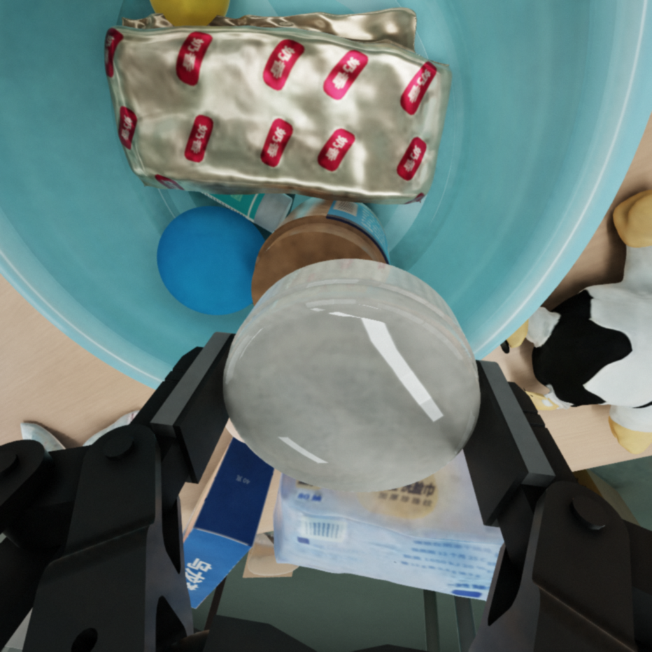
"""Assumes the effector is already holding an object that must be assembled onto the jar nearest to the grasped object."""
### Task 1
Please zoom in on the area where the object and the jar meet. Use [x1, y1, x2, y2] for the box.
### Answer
[180, 150, 530, 500]
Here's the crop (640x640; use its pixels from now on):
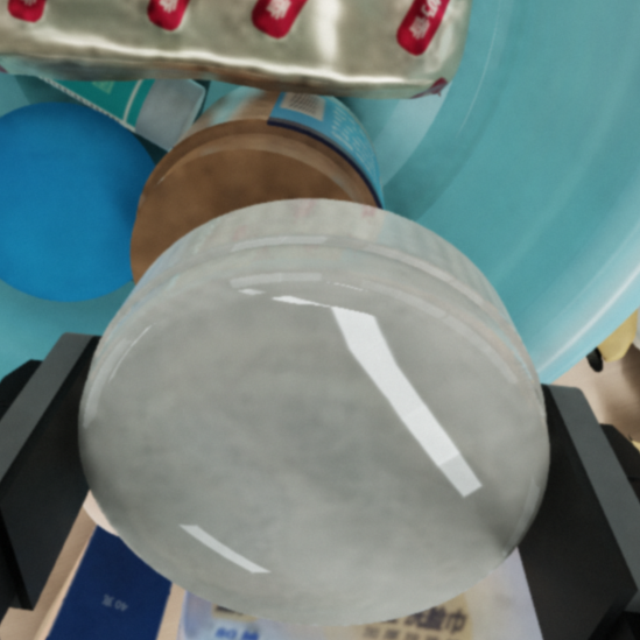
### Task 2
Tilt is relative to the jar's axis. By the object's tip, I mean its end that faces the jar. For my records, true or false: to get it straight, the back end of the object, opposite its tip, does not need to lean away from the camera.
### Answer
False
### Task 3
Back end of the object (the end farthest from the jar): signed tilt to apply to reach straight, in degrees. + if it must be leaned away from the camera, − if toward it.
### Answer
3°
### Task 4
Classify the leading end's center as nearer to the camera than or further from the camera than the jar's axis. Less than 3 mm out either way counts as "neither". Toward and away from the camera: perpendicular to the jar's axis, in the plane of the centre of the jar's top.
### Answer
Nearer
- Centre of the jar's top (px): [251, 273]
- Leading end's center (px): [310, 389]
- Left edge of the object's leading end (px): [117, 350]
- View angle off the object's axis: 37°
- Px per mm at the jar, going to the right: 4.0
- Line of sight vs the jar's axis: 29°
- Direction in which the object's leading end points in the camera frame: [0.12, -0.50, 0.86]
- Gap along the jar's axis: 4.61 cm
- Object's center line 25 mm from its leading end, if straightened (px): [299, 501]
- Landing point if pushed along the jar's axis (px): [321, 269]
